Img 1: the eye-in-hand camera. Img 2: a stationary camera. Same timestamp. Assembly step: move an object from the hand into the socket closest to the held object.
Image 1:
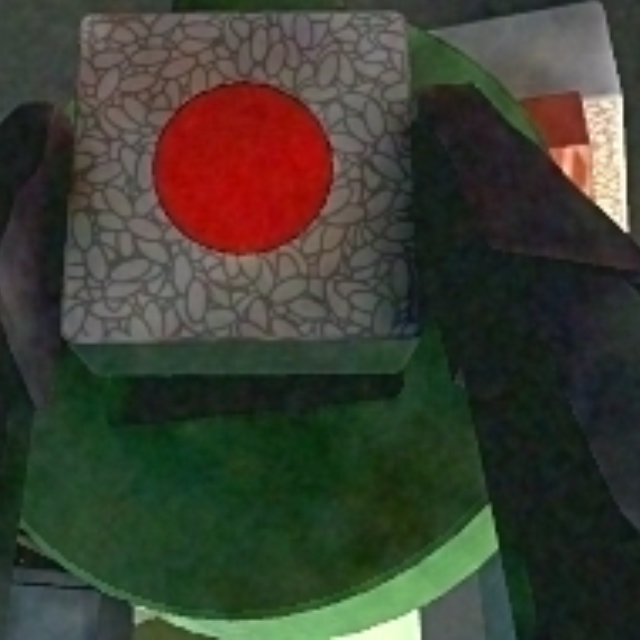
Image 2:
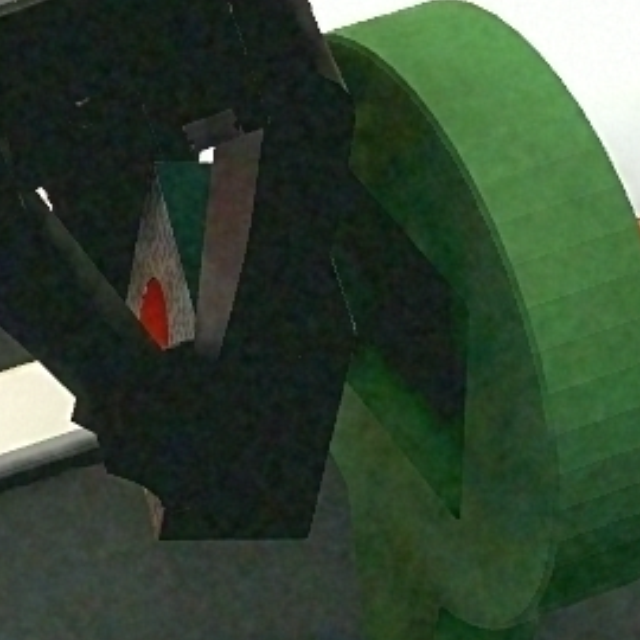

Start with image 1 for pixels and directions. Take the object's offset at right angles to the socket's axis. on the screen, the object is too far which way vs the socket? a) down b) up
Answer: b

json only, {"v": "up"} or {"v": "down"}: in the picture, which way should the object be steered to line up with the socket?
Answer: {"v": "down"}

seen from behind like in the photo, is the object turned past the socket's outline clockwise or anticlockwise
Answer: clockwise

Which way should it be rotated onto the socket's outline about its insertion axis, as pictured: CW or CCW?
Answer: CCW

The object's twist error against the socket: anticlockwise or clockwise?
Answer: The twist error is clockwise.

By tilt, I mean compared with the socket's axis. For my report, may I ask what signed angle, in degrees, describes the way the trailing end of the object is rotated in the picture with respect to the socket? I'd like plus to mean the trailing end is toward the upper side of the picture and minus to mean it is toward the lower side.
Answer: -9.8°

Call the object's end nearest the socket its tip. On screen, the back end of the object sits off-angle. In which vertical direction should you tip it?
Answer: Up

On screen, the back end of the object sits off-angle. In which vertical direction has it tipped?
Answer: Down

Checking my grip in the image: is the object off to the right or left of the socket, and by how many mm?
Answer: Right, 3.3 mm

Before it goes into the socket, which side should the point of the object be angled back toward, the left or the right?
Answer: It should be angled back toward the right.
